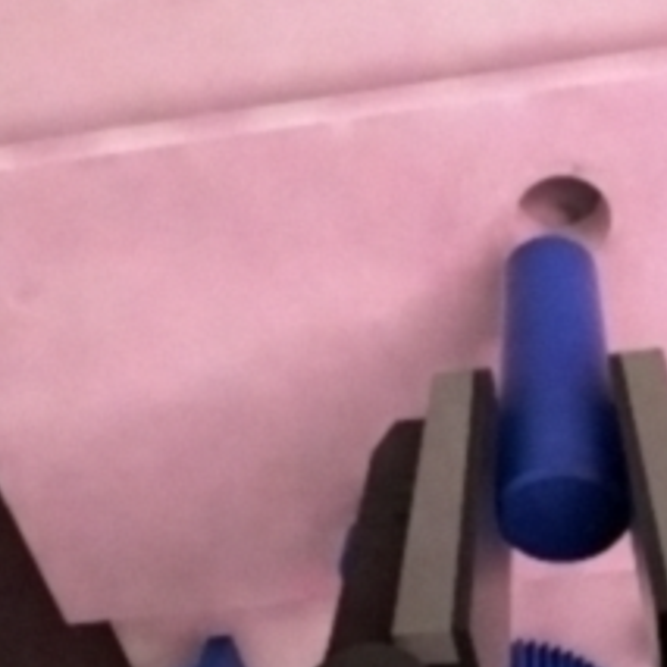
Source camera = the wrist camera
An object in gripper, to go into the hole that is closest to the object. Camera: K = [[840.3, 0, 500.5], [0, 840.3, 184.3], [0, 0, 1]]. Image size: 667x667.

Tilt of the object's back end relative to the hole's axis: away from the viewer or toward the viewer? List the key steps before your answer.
Leading end at [549, 273]
30 mm back along its center line: [556, 402]
If it were straight, that would be at [556, 388]
The difference has a component of 15.0 px away from the viewer
At about 6.32 px/mm, that's 15.0 / 6.32 = 2.4 mm
Its back end leans asin(2.4 / 30) = 5° that way, so its leading end points toward the viewer
Final answer: Away
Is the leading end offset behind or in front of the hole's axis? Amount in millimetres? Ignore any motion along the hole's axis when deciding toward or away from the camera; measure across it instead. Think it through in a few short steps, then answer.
Leading end at [549, 273], hole at [562, 221]
Gap along the axis ≈ 7.4 mm
Pushed straight in, it lands at [548, 252]
Its miss has a component of 30.0 px away from the viewer
Scale that way ≈ 5.3 px/mm
Offset = 30.0 / 5.3 = 5.7 mm
Final answer: 5.7 mm behind
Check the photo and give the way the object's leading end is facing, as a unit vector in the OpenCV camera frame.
[0.02, -0.47, 0.88]
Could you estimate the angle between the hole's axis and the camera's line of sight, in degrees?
26
